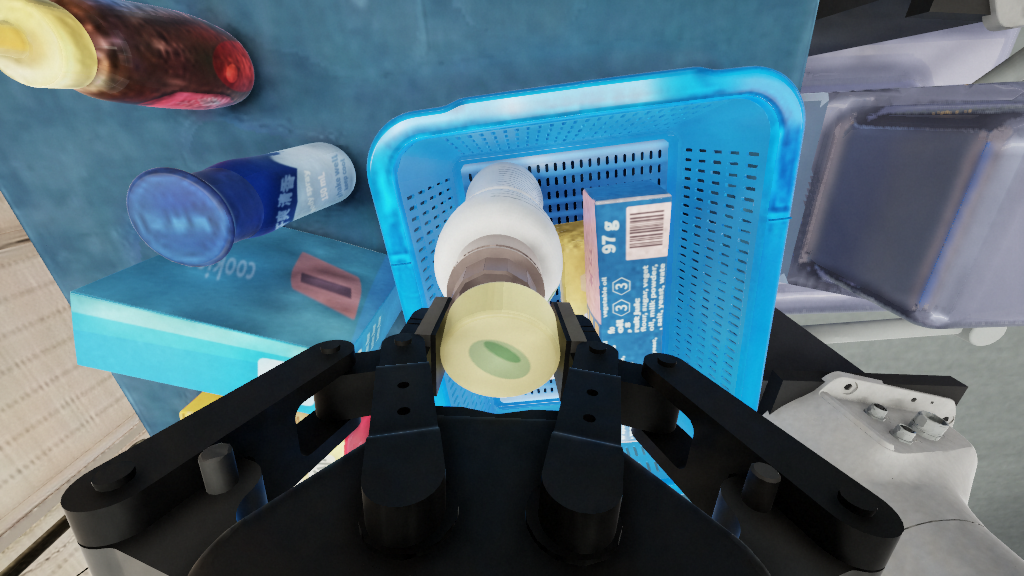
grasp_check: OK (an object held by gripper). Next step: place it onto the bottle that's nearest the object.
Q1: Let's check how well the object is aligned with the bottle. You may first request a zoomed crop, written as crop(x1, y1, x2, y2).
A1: crop(390, 210, 560, 380)
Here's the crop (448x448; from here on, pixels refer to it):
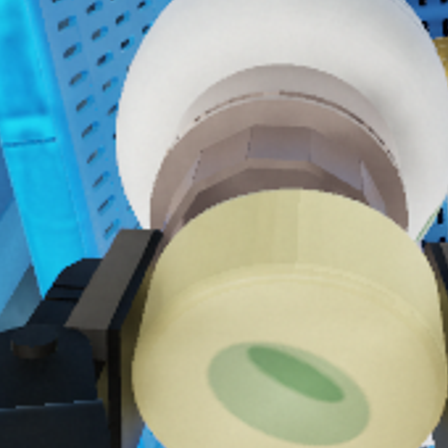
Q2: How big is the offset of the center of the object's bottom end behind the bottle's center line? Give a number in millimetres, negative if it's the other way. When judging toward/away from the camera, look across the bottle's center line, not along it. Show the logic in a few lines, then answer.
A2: Leading end at [294, 302], bottle at [275, 265]
Gap along the axis ≈ 9.0 mm
Pushed straight on, it lands at [295, 272]
Its miss has a component of 6.0 px away from the viewer
Scale that way ≈ 6.0 px/mm
Offset = 6.0 / 6.0 = 1.0 mm
=> 1.0
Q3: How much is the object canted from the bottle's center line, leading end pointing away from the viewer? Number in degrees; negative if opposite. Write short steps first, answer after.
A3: Leading end at [294, 302]
10 mm back along its center line: [292, 352]
If it were straight, that would be at [292, 340]
The difference has a component of 12.6 px away from the viewer
At about 6.51 px/mm, that's 12.6 / 6.51 = 1.9 mm
Its tail end leans asin(1.9 / 10) = 11° that way, so its leading end points toward the viewer
=> -11
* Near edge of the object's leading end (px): [304, 184]
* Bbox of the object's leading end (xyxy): [151, 184, 436, 403]
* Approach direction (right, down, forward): [0.00, -0.41, 0.91]
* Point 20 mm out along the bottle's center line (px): [268, 336]
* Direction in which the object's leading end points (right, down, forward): [0.01, -0.58, 0.82]
